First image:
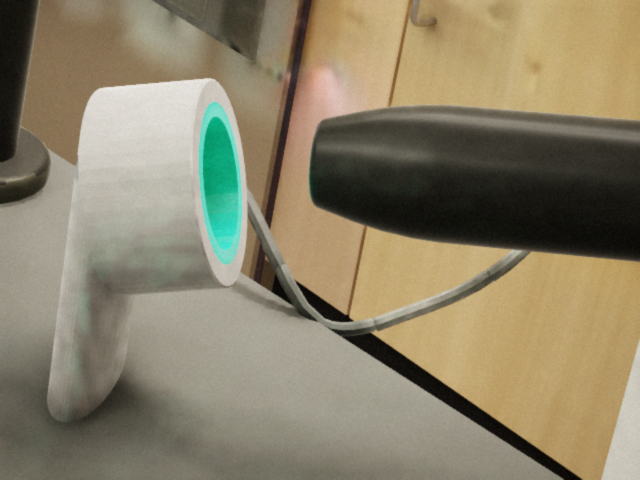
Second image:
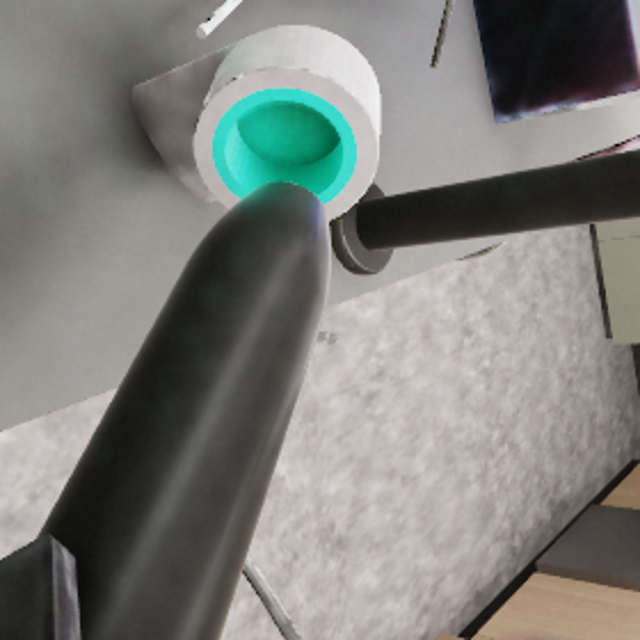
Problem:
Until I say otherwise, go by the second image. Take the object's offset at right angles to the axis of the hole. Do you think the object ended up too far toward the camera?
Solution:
No
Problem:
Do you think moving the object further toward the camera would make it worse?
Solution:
No
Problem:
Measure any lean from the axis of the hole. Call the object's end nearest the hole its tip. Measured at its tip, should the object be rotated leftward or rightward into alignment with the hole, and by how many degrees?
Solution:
Leftward, 8°
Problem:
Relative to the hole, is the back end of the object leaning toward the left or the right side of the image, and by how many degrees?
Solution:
Toward the left side, 8 degrees
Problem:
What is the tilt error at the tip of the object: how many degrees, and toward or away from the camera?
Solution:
5° toward the camera
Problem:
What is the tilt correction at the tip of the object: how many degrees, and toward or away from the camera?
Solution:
5° away from the camera
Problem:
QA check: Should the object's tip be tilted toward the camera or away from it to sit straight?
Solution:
The tip should be tilted 5° away from the camera.
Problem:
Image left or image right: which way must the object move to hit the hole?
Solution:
Image left
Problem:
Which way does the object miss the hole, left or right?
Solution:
right
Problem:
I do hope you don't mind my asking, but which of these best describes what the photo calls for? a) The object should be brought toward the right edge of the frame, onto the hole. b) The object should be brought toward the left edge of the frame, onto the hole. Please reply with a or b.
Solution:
b
